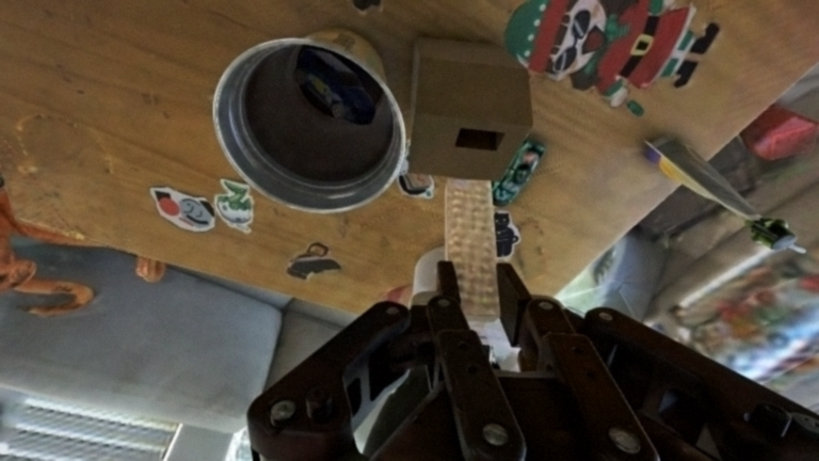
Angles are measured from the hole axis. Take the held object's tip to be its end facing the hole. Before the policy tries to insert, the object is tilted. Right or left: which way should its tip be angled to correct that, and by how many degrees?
Right, 2 degrees
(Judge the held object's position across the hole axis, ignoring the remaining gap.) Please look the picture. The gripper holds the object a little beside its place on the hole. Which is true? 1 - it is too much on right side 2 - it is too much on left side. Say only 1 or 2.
2
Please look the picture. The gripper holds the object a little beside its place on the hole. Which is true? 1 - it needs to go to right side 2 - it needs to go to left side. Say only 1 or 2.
1
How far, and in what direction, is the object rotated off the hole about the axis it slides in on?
5 degrees counterclockwise
